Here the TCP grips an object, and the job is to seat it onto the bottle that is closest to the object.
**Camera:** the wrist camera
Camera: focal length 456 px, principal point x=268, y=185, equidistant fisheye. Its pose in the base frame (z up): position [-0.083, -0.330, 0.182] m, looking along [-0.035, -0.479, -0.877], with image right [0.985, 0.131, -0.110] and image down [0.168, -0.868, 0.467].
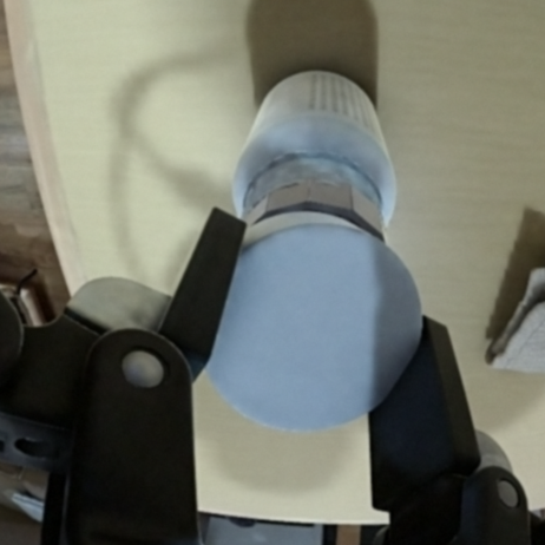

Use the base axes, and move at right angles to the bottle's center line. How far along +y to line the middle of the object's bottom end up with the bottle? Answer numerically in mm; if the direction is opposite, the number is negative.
3

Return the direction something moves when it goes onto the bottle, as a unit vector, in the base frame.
[0.00, 0.00, -1.00]

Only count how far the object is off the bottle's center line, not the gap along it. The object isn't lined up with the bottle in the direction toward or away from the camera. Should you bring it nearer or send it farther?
Nearer

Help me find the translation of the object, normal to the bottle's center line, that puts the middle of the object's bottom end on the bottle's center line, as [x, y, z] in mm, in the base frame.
[1.5, 2.6, 0.0]

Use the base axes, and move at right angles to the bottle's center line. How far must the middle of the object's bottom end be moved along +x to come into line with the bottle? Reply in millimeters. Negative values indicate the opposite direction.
2

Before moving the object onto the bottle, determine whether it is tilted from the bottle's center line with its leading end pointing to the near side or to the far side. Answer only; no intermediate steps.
far side

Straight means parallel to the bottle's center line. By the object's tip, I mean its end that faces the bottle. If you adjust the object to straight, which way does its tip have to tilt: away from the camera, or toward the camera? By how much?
Toward the camera, 25 degrees

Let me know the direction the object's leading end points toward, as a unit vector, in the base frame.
[-0.13, -0.44, -0.89]

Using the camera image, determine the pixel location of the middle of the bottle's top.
x=312, y=270

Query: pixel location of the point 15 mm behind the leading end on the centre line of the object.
x=314, y=334

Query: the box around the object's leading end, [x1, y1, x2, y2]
[202, 211, 394, 395]

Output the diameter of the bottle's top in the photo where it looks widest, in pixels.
159 px

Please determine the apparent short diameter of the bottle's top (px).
123 px

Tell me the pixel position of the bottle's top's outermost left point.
x=232, y=265

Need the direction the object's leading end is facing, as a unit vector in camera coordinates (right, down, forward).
[-0.09, -0.06, 0.99]

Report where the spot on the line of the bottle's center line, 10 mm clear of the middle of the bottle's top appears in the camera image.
x=310, y=298

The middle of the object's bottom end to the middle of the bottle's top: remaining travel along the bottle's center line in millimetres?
11 mm

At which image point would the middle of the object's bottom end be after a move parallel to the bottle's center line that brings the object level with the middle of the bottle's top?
x=304, y=277

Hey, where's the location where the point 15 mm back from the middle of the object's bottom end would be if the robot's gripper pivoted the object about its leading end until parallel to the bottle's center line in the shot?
x=297, y=360
